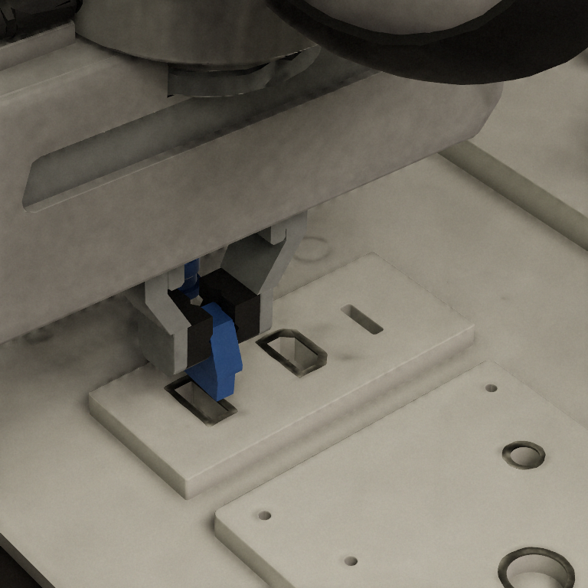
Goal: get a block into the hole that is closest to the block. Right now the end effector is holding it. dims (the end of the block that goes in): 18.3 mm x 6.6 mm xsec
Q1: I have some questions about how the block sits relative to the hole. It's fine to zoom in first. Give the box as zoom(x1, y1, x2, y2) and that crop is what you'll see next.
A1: zoom(140, 310, 280, 450)
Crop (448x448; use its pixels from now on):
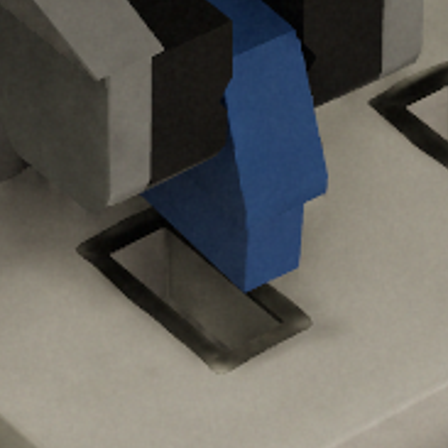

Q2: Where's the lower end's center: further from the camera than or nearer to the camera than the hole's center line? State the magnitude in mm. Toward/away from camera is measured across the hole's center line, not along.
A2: 0.7 mm nearer
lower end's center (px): (214, 226)
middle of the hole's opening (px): (194, 286)
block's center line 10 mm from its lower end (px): (219, 147)
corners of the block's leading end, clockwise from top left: (130, 185), (185, 160), (300, 267), (244, 293)
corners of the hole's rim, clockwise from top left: (103, 251), (164, 220), (286, 322), (225, 354)
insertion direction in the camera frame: [-0.01, 0.79, 0.62]
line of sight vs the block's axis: 48°
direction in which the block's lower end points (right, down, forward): [-0.07, 0.77, 0.64]
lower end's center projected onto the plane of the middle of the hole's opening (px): (215, 291)
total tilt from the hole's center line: 4°
